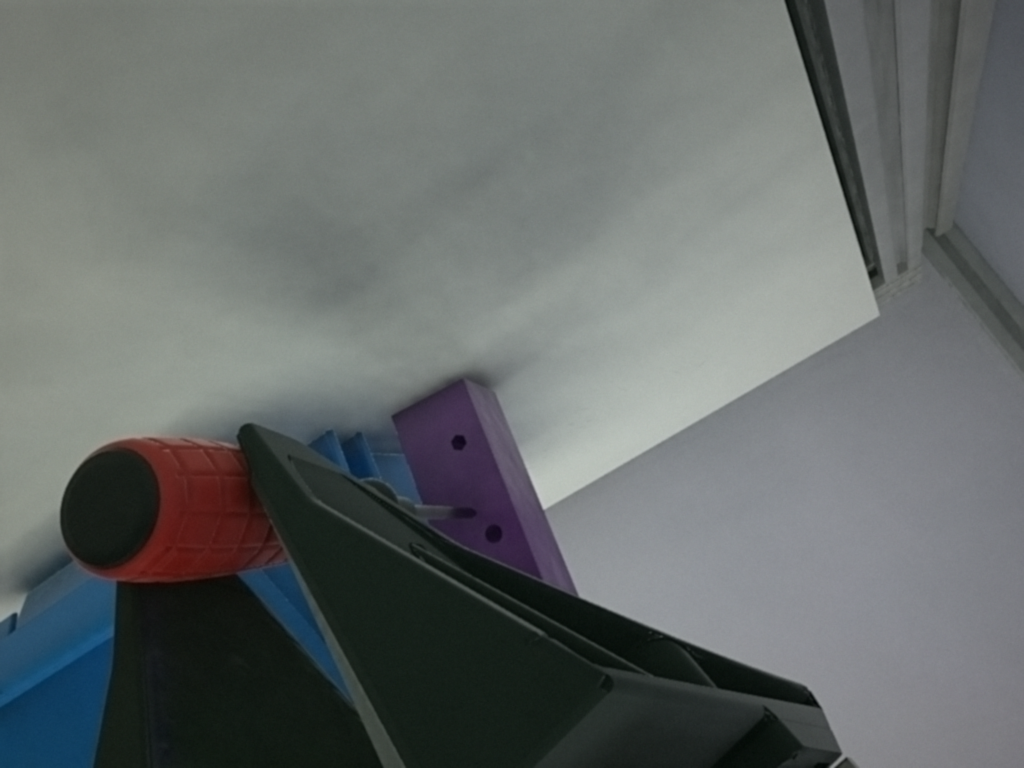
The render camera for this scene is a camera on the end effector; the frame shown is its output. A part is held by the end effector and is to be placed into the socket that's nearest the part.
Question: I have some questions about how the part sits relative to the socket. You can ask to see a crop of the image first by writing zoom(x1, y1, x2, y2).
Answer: zoom(420, 480, 520, 580)
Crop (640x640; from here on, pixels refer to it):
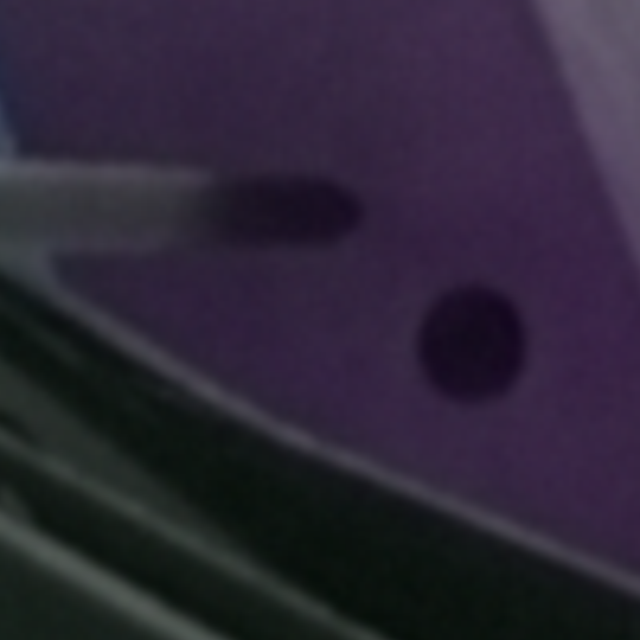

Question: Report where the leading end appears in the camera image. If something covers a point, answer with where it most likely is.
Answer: (351,212)

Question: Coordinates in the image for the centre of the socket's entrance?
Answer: (472,344)

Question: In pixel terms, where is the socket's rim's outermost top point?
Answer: (467,283)

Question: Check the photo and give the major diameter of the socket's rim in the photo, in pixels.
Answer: 123 px

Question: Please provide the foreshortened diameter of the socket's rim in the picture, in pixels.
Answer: 111 px

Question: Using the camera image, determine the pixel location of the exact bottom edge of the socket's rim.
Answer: (476,406)

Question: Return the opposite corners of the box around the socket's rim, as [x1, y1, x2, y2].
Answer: [416, 283, 528, 405]

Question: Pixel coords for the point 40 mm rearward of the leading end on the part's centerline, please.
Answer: (99,208)

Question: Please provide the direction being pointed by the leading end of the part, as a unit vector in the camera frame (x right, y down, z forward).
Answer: [0.26, 0.19, 0.95]

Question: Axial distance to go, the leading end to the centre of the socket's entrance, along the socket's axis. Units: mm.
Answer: 2 mm

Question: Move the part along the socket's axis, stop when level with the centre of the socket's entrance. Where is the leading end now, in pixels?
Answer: (366,212)

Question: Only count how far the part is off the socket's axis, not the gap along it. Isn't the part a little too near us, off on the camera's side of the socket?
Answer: No

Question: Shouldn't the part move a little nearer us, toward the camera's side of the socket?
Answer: Yes

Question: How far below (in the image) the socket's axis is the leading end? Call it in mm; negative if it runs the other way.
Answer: -8

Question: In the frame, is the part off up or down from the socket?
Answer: up

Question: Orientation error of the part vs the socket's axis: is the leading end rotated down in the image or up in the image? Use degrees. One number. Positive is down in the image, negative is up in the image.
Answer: 1

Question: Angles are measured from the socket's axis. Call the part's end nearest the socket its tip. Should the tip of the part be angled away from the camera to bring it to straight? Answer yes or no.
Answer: no
